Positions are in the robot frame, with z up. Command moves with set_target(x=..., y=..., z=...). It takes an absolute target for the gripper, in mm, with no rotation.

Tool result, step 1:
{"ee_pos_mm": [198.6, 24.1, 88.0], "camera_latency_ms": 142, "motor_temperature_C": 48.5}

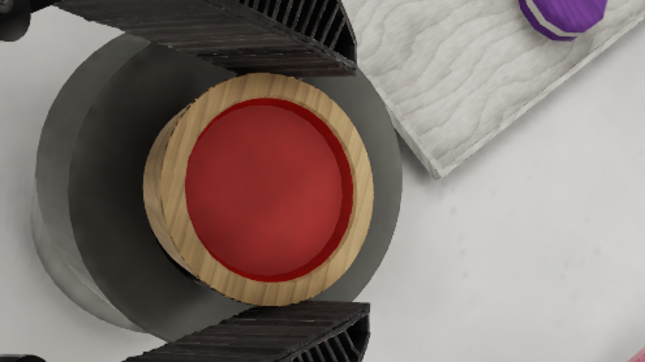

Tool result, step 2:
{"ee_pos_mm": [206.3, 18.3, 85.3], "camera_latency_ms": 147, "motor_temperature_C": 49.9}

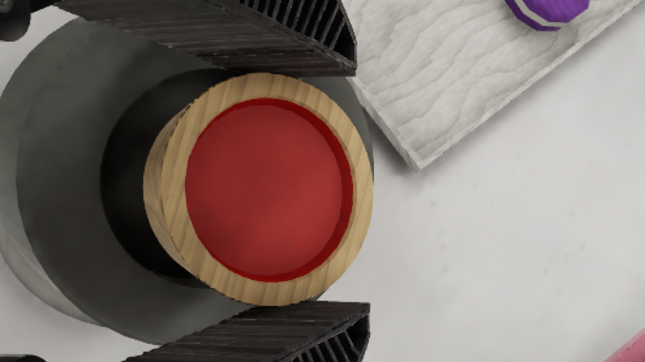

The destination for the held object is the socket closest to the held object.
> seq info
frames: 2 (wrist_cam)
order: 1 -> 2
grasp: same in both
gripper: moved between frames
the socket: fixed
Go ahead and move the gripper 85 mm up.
set_target(x=206.3, y=18.3, z=170.3)

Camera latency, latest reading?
147 ms
